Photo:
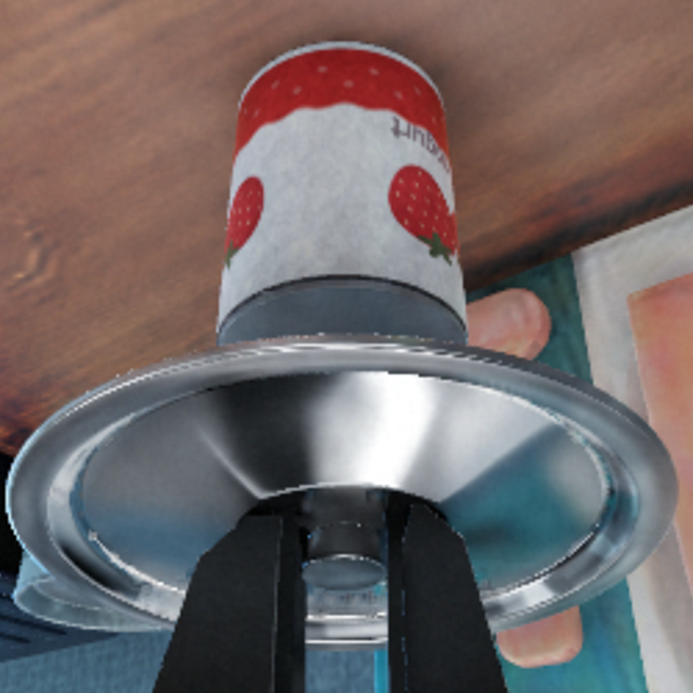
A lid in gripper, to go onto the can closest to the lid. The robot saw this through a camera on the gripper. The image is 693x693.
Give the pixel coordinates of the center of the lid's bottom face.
(343, 516)
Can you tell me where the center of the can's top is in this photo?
(343, 360)
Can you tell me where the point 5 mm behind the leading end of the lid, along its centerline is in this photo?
(344, 546)
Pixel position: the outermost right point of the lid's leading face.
(615, 514)
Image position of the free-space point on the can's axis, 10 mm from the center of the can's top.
(343, 410)
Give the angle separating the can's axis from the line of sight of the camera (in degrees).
59°
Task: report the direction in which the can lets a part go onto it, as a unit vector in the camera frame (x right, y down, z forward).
[-0.01, -0.83, 0.55]
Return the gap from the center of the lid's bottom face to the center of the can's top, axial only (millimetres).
30.5 mm
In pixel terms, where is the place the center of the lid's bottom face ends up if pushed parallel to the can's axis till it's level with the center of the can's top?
(343, 349)
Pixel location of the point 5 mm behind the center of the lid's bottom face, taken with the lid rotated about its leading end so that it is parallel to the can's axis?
(344, 547)
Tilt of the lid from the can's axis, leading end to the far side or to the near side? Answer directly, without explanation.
Far side
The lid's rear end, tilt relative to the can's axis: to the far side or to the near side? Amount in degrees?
Near side, 6°
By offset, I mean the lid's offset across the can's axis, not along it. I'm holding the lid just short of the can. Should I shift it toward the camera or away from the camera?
I should shift it away from the camera.
